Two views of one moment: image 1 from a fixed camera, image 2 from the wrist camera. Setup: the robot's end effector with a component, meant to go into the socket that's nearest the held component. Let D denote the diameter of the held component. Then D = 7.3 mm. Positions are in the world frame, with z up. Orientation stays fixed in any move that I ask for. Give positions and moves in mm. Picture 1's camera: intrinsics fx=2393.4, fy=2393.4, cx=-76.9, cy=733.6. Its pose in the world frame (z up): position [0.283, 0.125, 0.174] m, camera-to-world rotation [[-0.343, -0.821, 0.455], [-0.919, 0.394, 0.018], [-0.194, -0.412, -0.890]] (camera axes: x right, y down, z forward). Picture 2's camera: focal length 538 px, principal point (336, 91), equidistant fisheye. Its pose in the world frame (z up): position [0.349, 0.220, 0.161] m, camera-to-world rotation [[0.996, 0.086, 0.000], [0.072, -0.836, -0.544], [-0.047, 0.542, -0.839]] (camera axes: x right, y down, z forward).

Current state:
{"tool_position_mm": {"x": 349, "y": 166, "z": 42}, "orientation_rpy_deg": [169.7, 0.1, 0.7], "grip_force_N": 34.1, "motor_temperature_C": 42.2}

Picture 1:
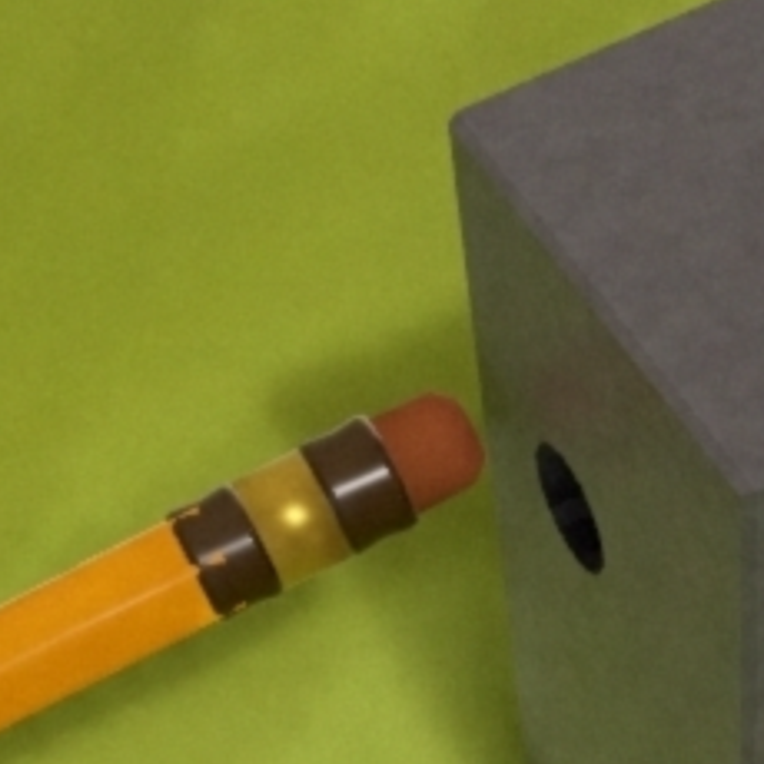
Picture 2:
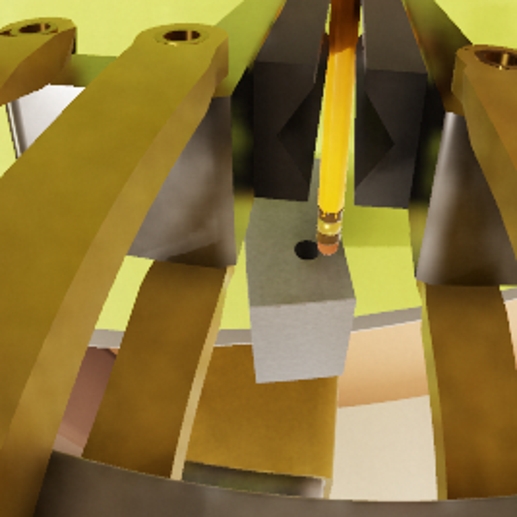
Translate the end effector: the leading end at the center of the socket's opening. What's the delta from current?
{"x": -6, "y": -3, "z": -2}

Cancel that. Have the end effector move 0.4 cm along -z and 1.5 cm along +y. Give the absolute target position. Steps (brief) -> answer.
Now at {"x": 349, "y": 166, "z": 42}
Move by {"x": 0, "y": 15, "z": -4}
x: 349 + 0 = 349
y: 166 + 15 = 181
z: 42 - 4 = 38
So: {"x": 349, "y": 181, "z": 38}

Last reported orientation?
[169.7, 0.1, 0.7]
